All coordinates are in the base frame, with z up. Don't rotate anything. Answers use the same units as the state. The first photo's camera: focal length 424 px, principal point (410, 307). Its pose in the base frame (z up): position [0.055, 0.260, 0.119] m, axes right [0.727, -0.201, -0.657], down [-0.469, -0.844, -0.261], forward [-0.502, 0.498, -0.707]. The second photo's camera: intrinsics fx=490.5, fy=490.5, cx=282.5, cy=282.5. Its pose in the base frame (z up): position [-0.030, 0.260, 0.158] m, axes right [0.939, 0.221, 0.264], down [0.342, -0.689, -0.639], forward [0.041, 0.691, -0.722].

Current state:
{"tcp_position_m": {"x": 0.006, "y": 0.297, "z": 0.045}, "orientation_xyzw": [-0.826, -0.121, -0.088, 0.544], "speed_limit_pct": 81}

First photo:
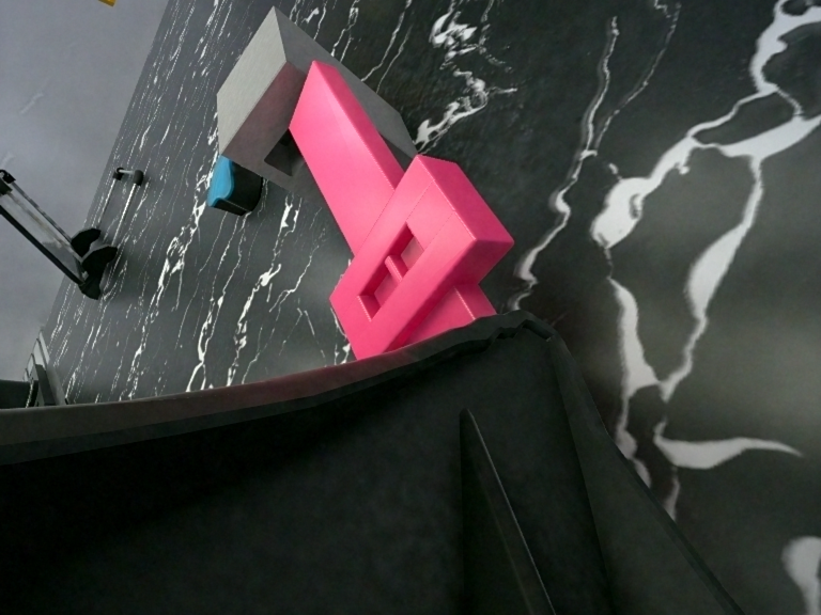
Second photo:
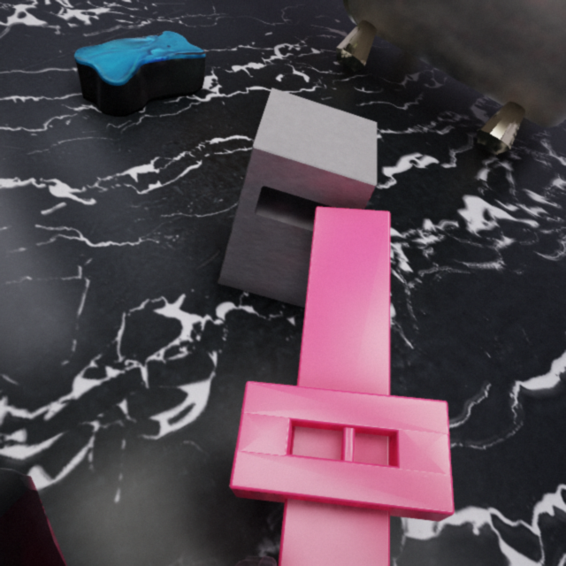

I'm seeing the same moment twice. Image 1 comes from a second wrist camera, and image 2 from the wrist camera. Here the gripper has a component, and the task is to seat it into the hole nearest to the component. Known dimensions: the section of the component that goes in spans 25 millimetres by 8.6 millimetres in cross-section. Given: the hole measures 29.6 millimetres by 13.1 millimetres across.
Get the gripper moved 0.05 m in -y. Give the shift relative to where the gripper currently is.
{"x": 0.000, "y": -0.050, "z": 0.000}
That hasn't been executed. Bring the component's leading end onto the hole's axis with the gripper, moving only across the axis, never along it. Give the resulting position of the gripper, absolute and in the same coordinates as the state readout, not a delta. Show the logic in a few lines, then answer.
Now at {"x": 0.006, "y": 0.297, "z": 0.045}
Move by {"x": -0.017, "y": -0.002, "z": -0.008}
x: 0.006 - 0.017 = -0.011
y: 0.297 - 0.002 = 0.295
z: 0.045 - 0.008 = 0.037
Answer: {"x": -0.011, "y": 0.295, "z": 0.037}
